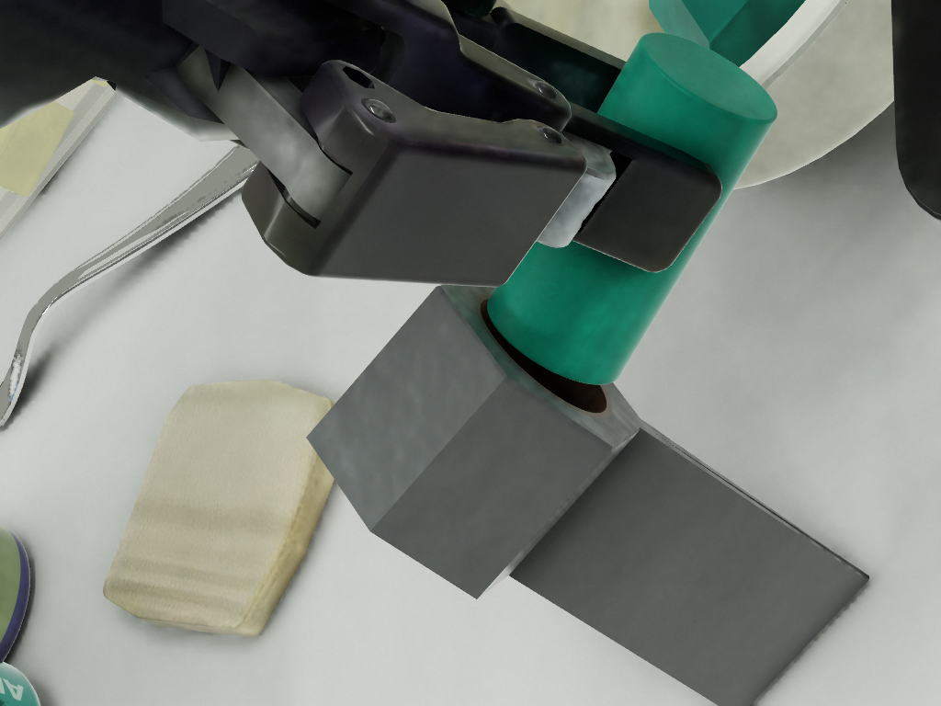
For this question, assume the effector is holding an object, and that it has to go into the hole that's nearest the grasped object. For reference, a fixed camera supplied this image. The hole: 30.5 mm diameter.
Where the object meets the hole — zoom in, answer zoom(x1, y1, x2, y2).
zoom(350, 10, 910, 570)
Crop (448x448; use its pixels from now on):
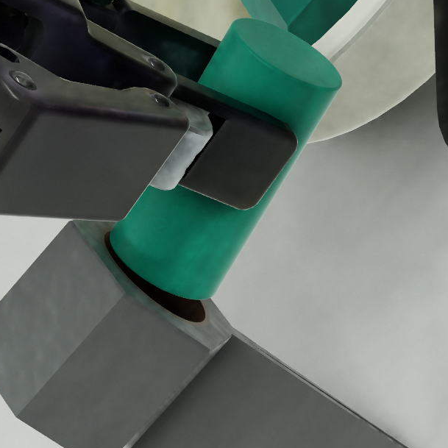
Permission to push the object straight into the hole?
No. Swing the object's back end 10° to the right and 7° further from the camera, pivoting on its leading end. Then guide it straight in.
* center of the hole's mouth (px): (155, 276)
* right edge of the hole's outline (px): (204, 319)
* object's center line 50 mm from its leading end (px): (267, 87)
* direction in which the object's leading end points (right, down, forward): [-0.46, 0.79, 0.40]
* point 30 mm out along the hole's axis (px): (238, 182)
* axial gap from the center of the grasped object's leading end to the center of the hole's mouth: 3.6 mm
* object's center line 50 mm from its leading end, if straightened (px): (302, 104)
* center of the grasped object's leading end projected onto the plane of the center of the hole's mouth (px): (152, 274)
